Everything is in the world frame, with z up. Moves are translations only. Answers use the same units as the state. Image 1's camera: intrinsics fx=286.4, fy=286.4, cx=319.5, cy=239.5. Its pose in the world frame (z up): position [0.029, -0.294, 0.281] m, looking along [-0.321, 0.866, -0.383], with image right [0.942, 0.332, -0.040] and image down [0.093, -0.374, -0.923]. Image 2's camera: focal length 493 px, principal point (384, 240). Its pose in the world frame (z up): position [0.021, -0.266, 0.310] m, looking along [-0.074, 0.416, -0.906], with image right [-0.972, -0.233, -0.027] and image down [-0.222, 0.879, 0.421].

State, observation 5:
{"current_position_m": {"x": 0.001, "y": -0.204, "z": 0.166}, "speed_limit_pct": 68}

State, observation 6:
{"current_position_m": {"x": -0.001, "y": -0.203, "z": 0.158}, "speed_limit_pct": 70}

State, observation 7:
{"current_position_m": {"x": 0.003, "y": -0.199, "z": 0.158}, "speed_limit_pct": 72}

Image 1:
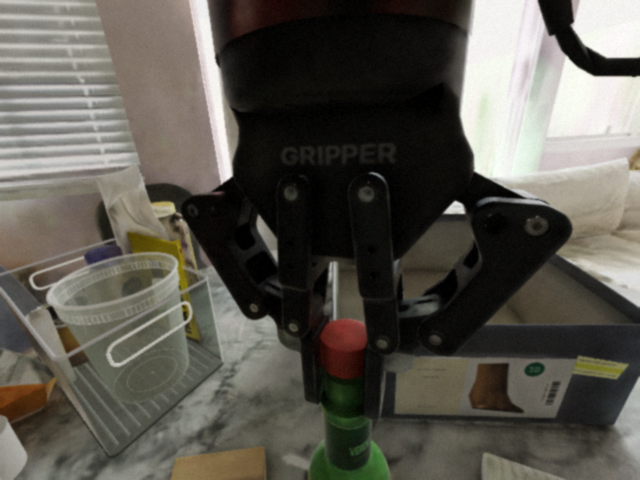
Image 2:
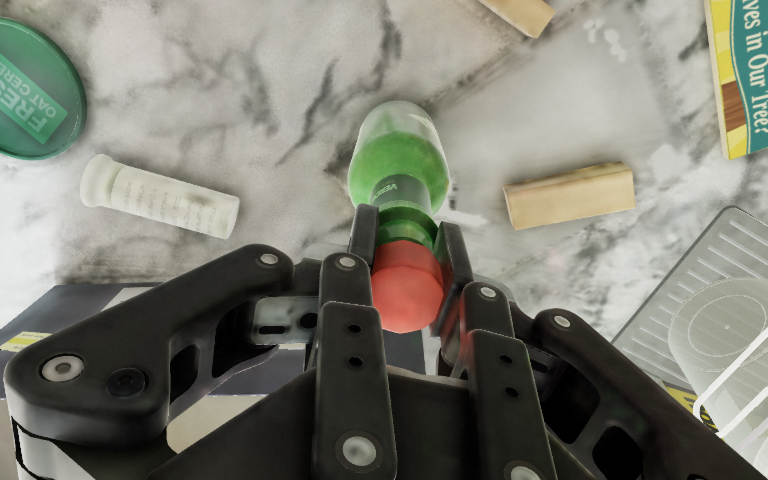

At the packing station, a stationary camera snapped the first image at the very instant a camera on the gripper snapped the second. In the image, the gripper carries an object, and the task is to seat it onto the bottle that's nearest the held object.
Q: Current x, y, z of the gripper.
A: {"x": 0.003, "y": -0.199, "z": 0.158}
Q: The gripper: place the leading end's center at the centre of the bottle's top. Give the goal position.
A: {"x": 0.003, "y": -0.199, "z": 0.154}
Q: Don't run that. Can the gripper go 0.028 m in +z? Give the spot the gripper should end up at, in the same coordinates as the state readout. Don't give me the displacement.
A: {"x": 0.003, "y": -0.199, "z": 0.186}
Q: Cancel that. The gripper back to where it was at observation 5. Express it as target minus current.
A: {"x": -0.002, "y": -0.005, "z": 0.008}
